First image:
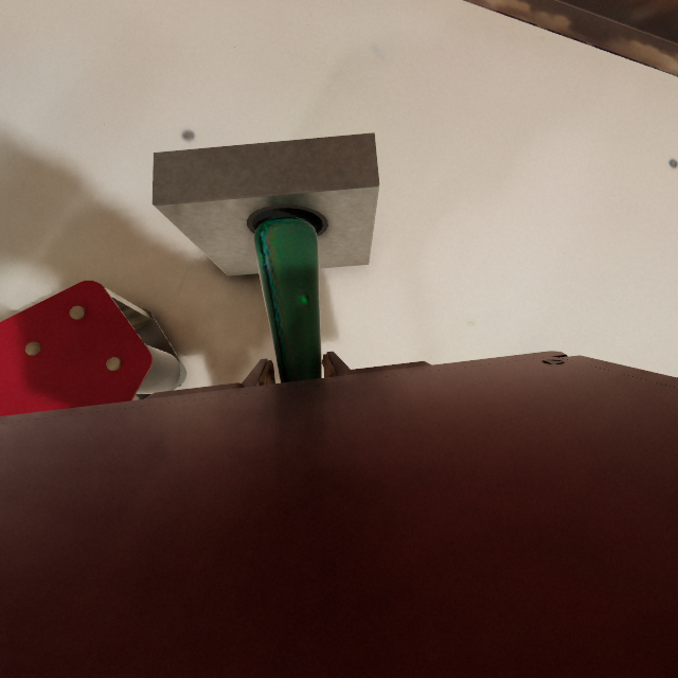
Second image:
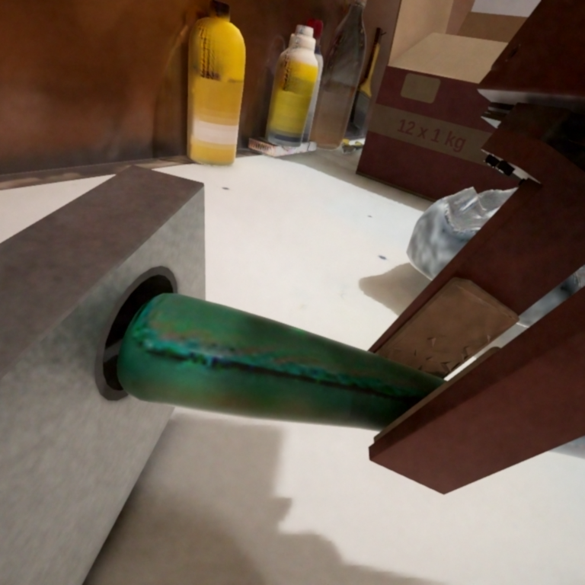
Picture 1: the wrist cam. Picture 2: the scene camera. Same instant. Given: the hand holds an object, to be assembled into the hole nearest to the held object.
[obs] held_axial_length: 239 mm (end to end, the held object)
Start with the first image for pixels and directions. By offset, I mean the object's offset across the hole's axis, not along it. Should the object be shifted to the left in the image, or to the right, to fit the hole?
It should be shifted to the right.
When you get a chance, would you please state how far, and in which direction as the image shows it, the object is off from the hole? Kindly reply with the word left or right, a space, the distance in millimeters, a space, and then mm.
left 1.7 mm
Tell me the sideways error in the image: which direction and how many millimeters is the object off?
Left, 1.7 mm
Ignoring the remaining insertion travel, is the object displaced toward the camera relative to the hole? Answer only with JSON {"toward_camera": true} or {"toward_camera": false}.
{"toward_camera": false}
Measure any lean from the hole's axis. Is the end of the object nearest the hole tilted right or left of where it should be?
left
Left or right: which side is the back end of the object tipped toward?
Right
